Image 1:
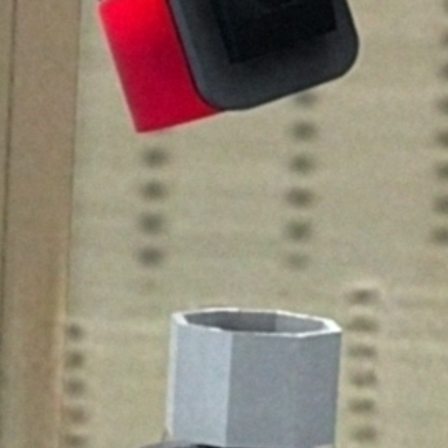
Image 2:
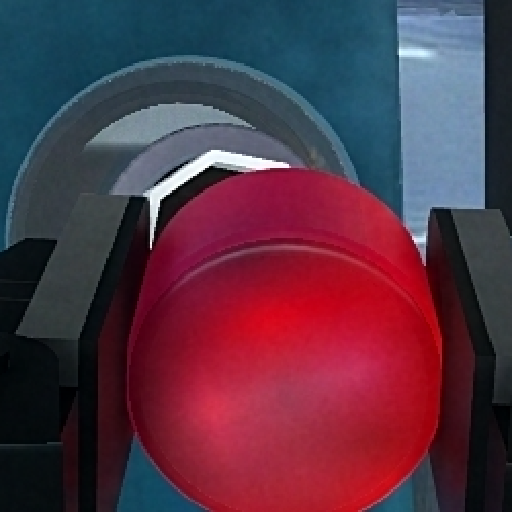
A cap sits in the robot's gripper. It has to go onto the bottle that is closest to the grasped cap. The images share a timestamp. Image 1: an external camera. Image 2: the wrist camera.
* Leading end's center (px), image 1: (239, 100)
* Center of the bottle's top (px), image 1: (256, 322)
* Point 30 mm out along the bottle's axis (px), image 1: (269, 107)
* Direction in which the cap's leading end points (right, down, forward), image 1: [0.30, 0.95, 0.09]
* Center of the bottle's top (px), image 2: (233, 247)
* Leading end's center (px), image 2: (285, 305)
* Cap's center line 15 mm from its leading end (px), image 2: (285, 369)
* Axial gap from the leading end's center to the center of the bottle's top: 31.2 mm
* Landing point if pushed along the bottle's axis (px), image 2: (251, 289)
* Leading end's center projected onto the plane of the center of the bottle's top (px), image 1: (225, 324)
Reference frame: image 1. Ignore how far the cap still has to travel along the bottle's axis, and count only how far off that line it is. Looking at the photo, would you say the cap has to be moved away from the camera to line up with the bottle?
Yes
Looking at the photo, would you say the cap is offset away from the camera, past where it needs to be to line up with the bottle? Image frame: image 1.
No
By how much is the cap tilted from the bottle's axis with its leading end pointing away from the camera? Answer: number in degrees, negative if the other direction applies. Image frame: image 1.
-1
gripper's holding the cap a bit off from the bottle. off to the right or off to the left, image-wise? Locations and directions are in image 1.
to the left
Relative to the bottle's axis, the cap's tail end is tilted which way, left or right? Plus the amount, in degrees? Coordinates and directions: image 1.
Left, 21°
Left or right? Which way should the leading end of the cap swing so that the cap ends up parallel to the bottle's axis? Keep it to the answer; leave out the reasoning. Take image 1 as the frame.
Left
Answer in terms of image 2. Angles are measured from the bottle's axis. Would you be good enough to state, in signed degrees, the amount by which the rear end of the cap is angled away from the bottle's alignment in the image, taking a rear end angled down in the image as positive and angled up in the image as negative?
+19°
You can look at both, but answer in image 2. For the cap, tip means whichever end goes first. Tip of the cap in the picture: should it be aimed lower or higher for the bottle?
lower
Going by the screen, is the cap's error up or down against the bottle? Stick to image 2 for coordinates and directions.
The error is down on the screen.
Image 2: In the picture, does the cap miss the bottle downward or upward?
It misses downward in the picture.
